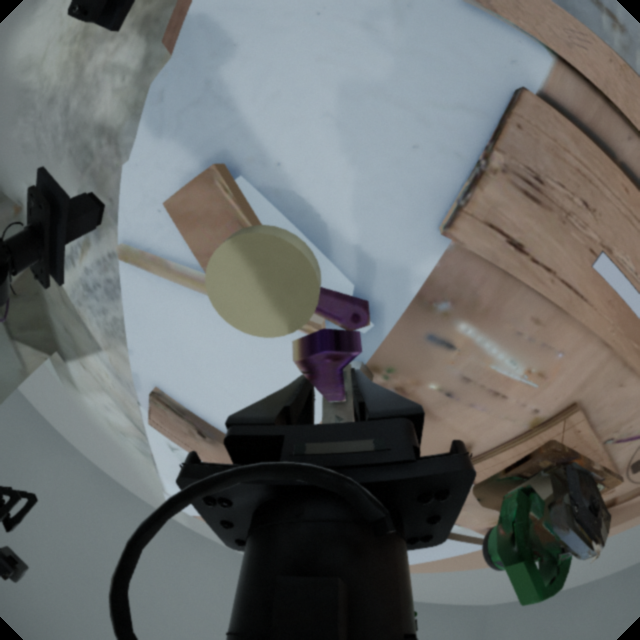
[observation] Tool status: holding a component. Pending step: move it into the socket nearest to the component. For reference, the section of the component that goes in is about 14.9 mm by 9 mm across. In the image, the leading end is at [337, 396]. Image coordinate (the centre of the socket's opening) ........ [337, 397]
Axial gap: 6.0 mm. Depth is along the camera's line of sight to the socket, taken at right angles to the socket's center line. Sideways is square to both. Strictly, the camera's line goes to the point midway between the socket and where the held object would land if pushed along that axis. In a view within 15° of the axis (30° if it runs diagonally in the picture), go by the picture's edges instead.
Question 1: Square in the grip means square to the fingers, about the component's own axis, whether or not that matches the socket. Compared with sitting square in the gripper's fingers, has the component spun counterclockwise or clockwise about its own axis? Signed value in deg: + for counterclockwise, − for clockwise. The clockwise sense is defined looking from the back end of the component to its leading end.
1

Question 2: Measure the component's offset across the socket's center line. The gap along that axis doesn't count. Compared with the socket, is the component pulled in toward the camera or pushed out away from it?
Pulled in

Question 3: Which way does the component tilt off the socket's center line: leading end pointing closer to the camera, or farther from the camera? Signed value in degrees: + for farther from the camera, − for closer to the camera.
13

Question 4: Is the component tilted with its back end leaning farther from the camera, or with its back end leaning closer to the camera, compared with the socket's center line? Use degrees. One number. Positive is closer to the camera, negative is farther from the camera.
13

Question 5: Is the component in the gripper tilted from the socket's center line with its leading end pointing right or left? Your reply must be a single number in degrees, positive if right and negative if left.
0

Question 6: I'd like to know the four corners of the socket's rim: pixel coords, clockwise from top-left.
[328, 392], [347, 391], [347, 402], [328, 403]

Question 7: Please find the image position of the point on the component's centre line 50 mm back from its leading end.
[331, 383]

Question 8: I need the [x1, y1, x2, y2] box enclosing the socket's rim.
[328, 391, 347, 403]

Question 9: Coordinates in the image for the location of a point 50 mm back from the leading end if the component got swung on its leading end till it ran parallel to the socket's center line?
[325, 369]

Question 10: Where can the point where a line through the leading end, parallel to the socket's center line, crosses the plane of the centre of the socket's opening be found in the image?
[338, 399]
